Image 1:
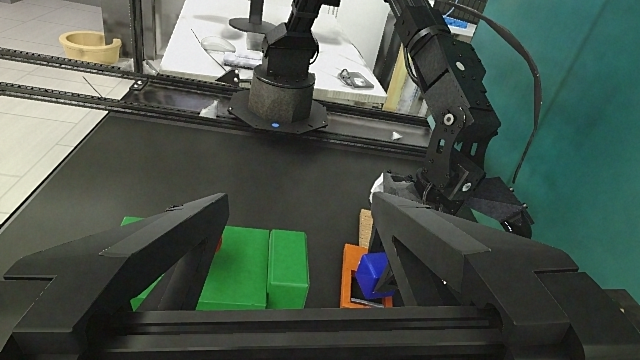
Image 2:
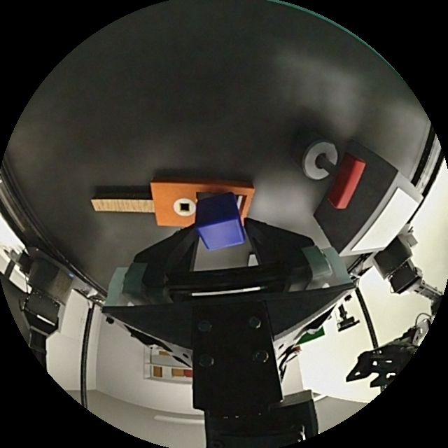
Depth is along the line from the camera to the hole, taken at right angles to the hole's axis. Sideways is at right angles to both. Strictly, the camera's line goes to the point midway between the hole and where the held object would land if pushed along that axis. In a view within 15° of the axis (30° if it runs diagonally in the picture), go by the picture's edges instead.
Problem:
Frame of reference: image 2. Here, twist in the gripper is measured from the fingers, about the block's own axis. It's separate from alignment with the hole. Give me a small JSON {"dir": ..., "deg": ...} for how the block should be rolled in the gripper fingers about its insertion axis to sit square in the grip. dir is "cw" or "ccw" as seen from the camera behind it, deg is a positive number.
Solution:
{"dir": "cw", "deg": 11}
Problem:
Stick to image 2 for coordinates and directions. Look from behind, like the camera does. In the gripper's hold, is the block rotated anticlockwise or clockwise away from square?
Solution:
It's rotated anticlockwise by 11 degrees.
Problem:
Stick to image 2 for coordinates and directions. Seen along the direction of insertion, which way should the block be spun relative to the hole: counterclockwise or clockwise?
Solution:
It should be spun clockwise.
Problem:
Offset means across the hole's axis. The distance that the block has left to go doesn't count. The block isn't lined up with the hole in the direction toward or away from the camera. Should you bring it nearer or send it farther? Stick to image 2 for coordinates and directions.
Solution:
Farther
